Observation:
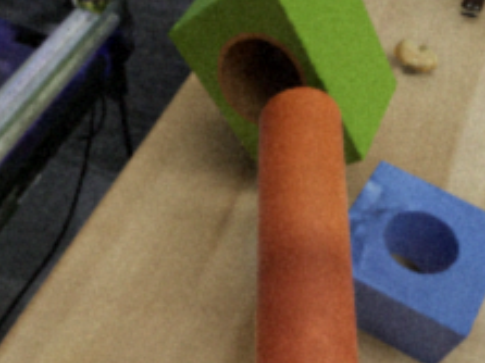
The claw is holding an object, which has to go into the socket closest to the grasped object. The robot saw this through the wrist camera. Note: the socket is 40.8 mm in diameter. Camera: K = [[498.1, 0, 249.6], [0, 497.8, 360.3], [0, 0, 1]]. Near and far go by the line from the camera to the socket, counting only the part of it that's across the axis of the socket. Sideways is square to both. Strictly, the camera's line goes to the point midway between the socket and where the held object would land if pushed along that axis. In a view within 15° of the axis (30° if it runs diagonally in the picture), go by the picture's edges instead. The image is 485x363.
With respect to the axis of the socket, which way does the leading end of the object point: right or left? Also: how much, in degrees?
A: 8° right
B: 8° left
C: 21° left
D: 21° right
C
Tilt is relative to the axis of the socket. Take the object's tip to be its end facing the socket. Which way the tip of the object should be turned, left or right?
It should be turned to the right.
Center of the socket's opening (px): [261, 83]
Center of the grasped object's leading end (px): [299, 123]
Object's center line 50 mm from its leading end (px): [302, 212]
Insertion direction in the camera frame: [0.39, -0.83, 0.41]
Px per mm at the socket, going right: 2.2
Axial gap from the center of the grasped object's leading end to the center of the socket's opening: 16.5 mm
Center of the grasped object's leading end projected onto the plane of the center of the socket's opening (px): [312, 100]
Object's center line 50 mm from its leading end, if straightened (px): [257, 200]
